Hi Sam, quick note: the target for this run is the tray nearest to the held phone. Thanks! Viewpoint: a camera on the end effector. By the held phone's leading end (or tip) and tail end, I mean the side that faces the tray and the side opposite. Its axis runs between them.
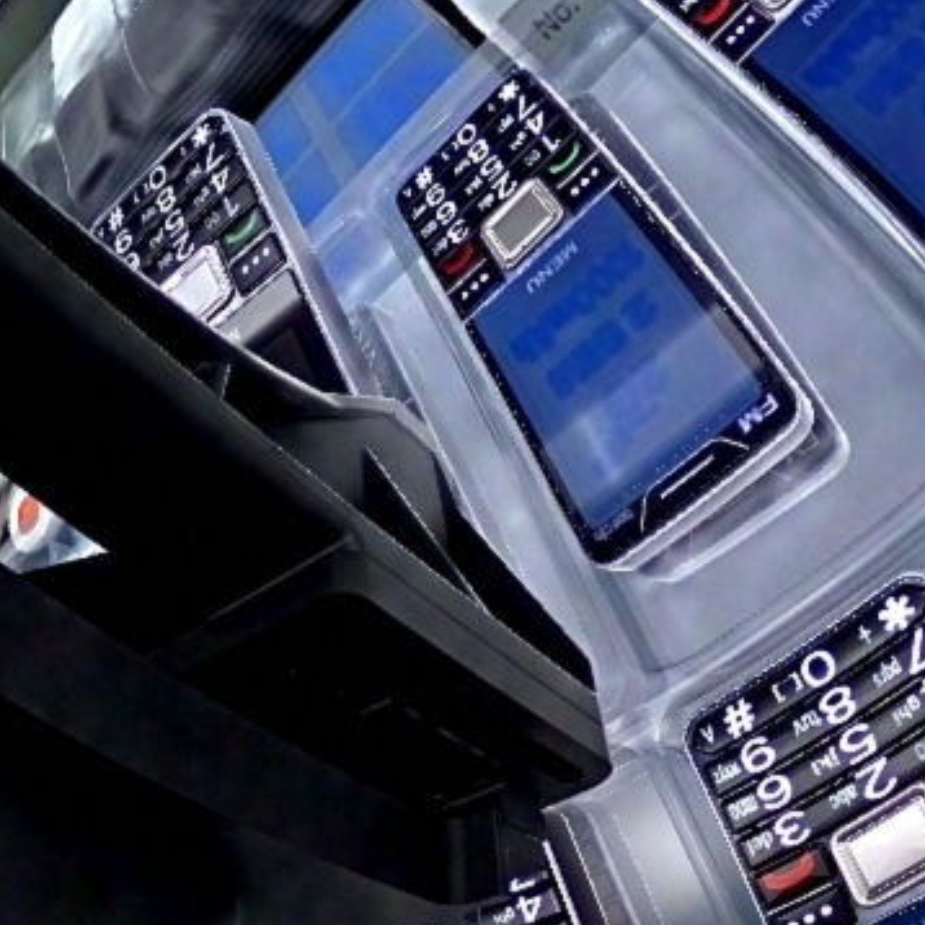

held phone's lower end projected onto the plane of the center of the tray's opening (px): (360, 412)
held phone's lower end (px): (265, 377)
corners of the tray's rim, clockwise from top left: (367, 200), (623, 701), (317, 851), (187, 384)

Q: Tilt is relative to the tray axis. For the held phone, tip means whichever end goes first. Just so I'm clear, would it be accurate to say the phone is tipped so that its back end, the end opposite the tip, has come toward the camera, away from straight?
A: Yes

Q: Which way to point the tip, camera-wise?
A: Toward the camera.

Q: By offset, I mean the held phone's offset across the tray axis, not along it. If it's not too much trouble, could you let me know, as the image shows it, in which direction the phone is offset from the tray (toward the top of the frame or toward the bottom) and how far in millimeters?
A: Toward the top of the frame, 22.5 mm

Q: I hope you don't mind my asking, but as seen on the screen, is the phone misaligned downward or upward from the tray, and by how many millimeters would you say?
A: Upward, 22.5 mm

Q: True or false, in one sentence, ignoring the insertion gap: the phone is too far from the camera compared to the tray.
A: True, it is too far from the camera.
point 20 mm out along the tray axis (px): (287, 491)
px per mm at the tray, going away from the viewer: 3.1
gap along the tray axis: 31.3 mm

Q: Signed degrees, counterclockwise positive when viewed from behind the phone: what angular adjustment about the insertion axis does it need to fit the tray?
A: +4
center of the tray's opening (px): (348, 506)

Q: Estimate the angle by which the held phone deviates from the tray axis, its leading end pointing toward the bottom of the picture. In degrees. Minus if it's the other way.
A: -5

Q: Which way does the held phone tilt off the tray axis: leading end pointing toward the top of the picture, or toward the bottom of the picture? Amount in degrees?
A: up, 5°
